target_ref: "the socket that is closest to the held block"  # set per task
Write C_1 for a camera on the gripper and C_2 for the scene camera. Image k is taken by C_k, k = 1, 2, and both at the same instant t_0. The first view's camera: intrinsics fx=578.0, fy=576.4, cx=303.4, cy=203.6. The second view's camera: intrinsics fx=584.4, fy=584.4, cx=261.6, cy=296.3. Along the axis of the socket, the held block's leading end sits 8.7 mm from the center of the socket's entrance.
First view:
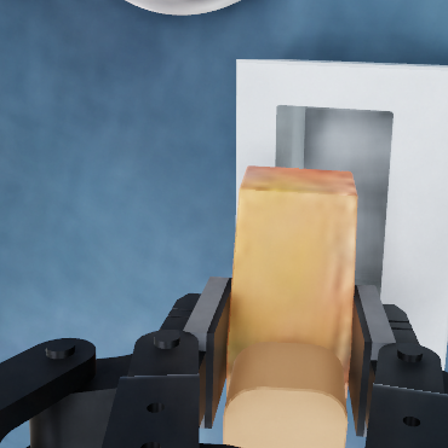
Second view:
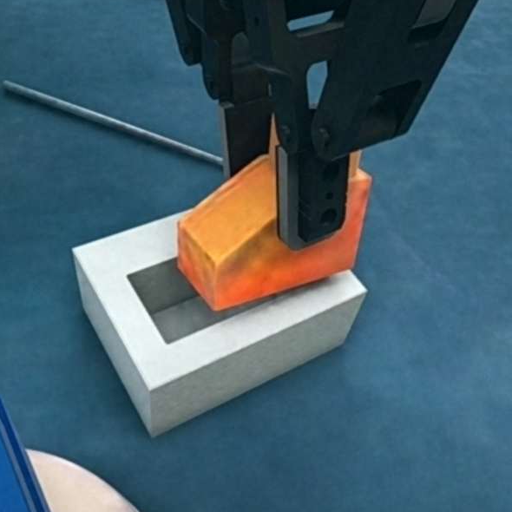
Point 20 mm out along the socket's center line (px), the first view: (312, 234)
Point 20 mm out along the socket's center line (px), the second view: (227, 244)
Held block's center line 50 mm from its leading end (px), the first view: (288, 364)
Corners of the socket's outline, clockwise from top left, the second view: (125, 275), (269, 222), (316, 281), (166, 345)
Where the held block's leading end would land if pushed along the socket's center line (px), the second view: (264, 280)
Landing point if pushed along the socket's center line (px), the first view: (301, 255)
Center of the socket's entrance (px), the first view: (328, 216)
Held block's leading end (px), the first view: (293, 264)
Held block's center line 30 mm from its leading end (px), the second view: (273, 197)
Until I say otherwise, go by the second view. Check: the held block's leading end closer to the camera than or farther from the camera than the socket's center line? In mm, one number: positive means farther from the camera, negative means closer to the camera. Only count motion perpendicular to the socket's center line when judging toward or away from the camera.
2
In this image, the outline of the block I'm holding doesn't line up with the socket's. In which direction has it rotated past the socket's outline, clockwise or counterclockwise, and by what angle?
Clockwise, 2°.
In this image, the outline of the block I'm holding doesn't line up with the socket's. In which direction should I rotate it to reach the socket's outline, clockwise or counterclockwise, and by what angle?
Counterclockwise, 2°.
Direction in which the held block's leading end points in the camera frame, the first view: [0.01, -0.35, 0.94]
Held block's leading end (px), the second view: (267, 266)
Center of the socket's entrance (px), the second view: (223, 278)
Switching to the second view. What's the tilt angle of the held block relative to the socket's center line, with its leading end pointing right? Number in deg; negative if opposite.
5
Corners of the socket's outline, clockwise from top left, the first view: (276, 104), (393, 111), (378, 322), (272, 306)
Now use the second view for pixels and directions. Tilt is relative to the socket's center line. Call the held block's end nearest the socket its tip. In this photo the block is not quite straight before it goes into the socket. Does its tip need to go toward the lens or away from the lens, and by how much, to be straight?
Away from the lens, 15°
